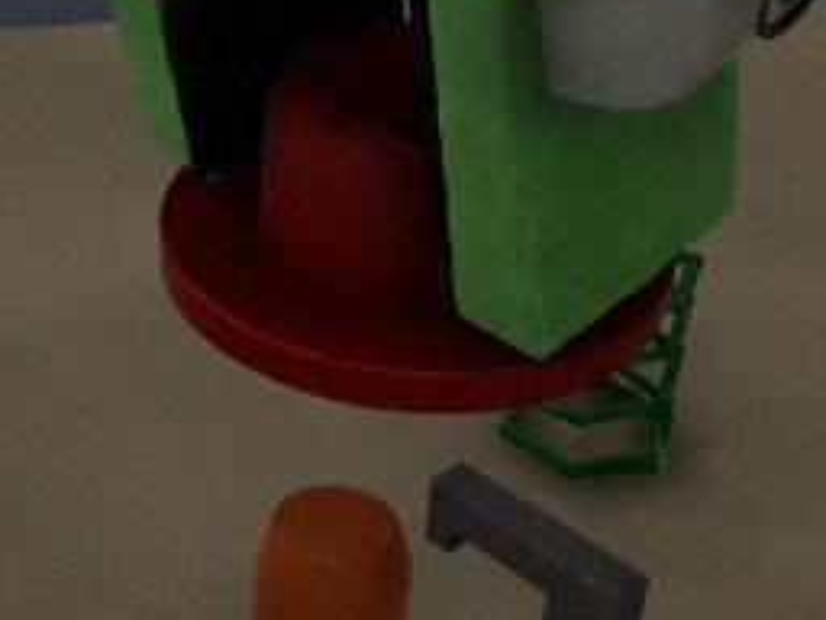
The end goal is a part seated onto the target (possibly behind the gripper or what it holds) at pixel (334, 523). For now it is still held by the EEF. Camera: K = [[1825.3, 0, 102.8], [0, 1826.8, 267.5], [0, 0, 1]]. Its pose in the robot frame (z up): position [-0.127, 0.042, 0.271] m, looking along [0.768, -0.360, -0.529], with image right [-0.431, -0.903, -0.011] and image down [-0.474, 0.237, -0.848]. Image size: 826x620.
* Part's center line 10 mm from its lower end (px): [420, 152]
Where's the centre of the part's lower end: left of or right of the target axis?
Right
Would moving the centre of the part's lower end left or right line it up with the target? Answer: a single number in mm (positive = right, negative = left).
-4.4
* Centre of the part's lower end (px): [410, 261]
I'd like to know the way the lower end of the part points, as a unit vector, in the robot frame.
[0.03, -0.02, -1.00]
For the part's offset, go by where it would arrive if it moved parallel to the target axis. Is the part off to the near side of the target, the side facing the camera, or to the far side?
far
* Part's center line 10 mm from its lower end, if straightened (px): [420, 150]
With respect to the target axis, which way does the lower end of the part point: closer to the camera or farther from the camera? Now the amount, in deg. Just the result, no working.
Farther, 2°
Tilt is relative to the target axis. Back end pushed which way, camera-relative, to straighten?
Away from the camera.
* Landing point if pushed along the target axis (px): [386, 519]
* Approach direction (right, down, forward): [0.01, 0.85, 0.53]
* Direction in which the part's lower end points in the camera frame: [0.02, 0.83, 0.56]
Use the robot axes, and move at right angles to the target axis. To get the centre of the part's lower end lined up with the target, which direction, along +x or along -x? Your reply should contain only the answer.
+x
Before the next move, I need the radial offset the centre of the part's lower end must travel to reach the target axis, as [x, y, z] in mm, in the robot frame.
[1.6, 4.3, 0.0]
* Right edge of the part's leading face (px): [668, 281]
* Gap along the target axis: 26.6 mm
